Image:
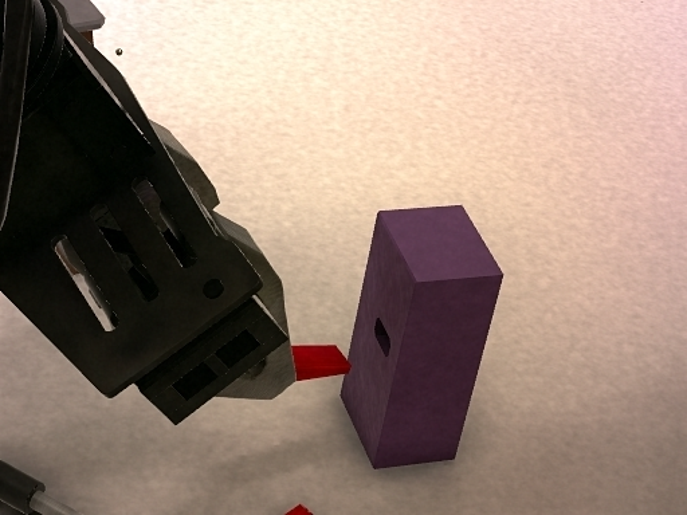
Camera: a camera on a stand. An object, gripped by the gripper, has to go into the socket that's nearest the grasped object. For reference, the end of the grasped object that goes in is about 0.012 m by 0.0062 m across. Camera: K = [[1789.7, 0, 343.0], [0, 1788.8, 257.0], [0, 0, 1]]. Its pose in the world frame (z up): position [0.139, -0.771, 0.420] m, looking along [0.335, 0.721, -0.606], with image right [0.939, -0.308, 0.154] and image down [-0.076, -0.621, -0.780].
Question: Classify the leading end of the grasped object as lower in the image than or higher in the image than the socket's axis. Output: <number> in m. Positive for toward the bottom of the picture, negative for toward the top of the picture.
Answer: 0.0059
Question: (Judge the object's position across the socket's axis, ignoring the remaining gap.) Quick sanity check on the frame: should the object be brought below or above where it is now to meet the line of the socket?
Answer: Above
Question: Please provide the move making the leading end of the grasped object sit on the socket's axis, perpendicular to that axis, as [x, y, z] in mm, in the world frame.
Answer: [0.0, 0.8, 7.3]
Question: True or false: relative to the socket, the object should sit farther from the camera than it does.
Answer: False
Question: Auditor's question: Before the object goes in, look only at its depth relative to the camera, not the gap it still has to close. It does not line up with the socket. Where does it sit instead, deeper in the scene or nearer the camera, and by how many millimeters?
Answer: Deeper in the scene, 4.4 mm
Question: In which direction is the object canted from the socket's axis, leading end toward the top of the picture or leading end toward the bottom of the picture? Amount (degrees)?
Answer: 1.0 deg down
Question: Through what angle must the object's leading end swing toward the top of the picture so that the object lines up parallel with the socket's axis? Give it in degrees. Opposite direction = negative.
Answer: 1.0
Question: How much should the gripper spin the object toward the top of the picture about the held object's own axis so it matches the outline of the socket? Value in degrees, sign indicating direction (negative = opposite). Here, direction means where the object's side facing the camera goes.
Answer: -1.7
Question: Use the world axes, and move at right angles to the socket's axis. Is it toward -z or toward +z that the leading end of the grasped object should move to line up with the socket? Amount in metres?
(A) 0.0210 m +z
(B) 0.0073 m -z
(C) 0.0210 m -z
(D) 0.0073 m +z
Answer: D
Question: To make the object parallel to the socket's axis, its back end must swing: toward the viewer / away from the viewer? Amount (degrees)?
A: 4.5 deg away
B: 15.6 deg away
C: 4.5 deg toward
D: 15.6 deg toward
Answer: B
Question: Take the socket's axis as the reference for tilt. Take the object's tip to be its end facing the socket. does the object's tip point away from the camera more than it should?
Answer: yes
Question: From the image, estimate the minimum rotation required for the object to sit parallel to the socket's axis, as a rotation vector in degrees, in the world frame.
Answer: [0, -11, -11]
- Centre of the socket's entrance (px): (382, 337)
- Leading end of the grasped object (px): (343, 359)
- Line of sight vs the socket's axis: 69.4 deg
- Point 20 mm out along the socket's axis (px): (324, 342)
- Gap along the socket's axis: 0.0124 m
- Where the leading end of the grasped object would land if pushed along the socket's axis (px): (379, 355)
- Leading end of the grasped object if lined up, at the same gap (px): (346, 340)
